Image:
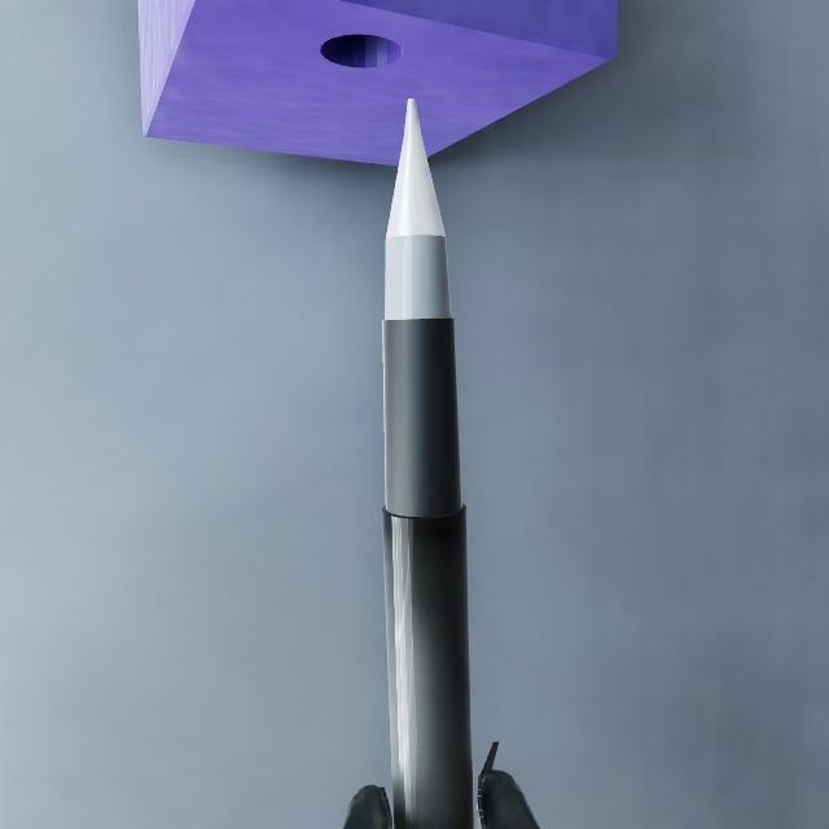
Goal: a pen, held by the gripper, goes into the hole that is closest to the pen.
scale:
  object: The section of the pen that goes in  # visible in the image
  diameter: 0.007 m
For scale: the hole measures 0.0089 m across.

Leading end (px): (411, 99)
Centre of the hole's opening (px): (361, 52)
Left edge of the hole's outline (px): (320, 51)
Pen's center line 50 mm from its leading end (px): (425, 541)
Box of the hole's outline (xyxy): [320, 34, 402, 67]
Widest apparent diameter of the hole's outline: 82 px
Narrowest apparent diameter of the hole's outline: 33 px
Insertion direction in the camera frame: [0.00, -1.00, -0.09]
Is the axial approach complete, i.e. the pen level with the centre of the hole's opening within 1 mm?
No
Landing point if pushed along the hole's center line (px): (411, 52)
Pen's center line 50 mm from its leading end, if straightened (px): (412, 544)
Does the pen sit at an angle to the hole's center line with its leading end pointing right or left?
Left
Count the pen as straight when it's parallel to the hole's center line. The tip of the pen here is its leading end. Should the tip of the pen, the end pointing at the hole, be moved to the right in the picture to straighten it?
Yes
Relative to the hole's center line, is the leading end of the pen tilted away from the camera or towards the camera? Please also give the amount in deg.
Towards, 1°
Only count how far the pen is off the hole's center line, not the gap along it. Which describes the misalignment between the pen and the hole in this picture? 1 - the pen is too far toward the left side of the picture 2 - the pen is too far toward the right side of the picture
2
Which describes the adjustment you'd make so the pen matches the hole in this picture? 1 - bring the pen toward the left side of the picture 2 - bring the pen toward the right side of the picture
1
